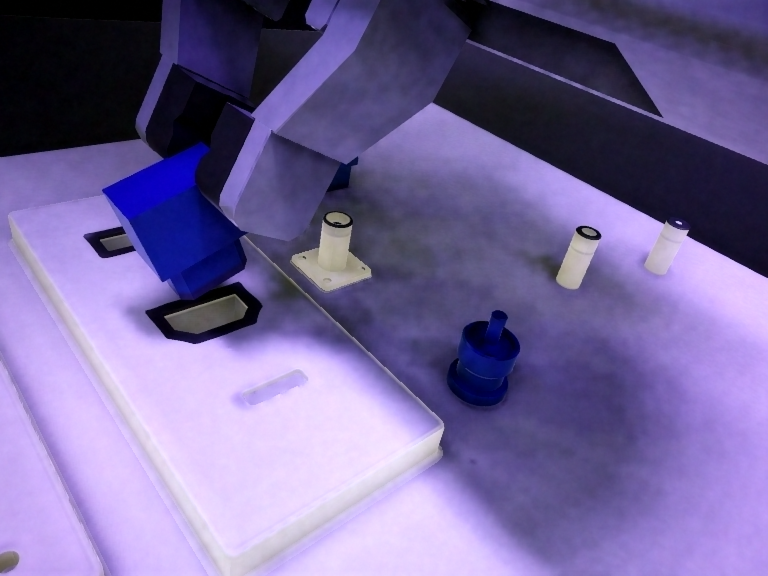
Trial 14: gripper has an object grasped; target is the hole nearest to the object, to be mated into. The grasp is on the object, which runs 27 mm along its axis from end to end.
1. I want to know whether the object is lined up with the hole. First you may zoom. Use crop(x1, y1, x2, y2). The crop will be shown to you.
crop(100, 120, 350, 370)
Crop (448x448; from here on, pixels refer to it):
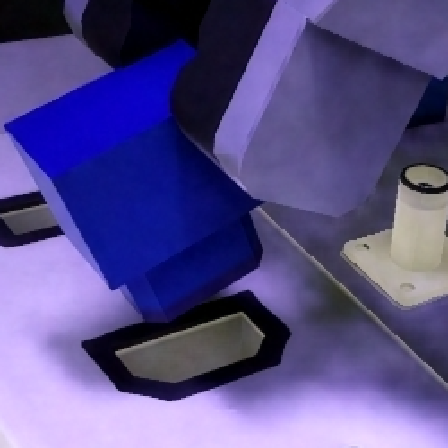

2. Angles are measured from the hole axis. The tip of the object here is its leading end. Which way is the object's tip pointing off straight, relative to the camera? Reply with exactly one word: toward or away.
away

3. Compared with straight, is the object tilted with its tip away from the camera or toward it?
It's tilted with its tip away from the camera.

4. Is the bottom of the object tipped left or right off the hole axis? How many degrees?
Right, 17°

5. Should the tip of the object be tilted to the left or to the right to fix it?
The tip should be tilted to the left.

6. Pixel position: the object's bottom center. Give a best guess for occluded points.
(198, 277)

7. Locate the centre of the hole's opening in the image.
(197, 346)

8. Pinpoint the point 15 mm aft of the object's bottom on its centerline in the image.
(157, 186)

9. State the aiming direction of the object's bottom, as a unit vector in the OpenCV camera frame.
[0.09, 0.66, 0.74]

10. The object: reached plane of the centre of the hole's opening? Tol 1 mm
No

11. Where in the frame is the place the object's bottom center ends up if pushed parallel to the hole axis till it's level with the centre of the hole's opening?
(198, 346)
